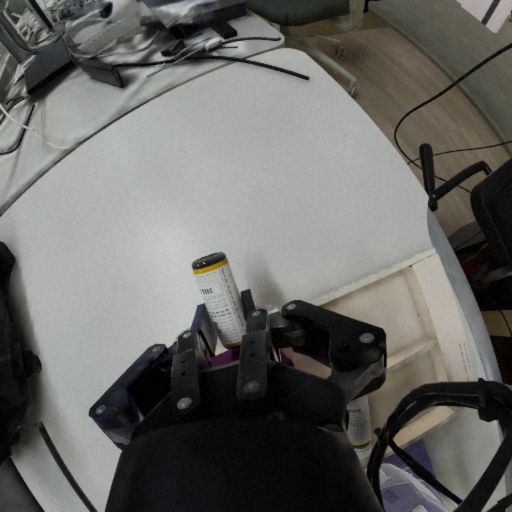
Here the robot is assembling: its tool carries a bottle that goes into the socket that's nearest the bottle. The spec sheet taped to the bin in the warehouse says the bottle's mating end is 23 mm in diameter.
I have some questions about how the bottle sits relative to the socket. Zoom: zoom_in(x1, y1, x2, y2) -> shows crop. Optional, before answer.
zoom_in(150, 200, 320, 370)
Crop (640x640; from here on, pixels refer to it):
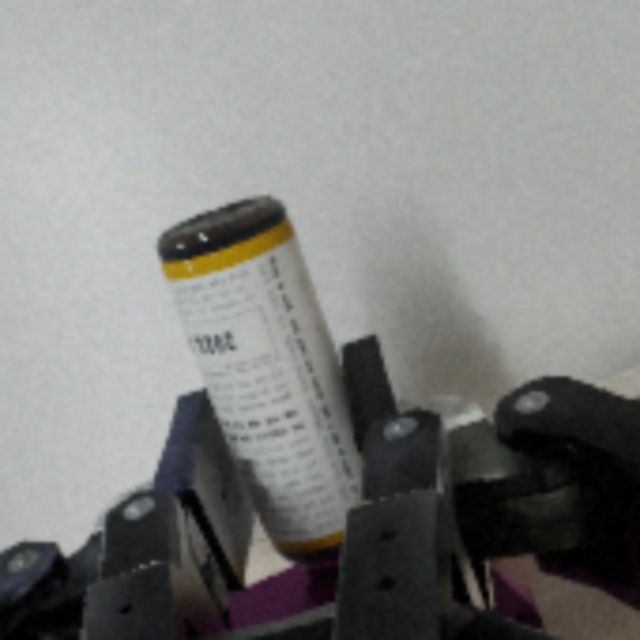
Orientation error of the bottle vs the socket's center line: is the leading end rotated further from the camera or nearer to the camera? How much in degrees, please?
7° further
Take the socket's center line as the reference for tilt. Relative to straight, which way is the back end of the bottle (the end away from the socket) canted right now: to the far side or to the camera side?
Camera side
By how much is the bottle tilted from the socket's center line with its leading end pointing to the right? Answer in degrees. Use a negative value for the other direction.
-2
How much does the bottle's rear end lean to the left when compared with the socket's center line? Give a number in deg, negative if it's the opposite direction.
-2
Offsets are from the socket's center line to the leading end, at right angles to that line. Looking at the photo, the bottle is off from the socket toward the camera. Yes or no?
Yes
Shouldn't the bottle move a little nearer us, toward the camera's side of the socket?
No
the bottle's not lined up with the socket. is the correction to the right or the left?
to the right
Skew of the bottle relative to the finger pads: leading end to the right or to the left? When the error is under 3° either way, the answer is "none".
none
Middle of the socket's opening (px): (363, 569)
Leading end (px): (346, 564)
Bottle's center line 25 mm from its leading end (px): (301, 450)
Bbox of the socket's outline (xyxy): [306, 538, 423, 603]
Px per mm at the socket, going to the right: 5.1
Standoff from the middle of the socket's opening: 5.3 mm
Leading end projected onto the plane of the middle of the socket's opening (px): (356, 587)
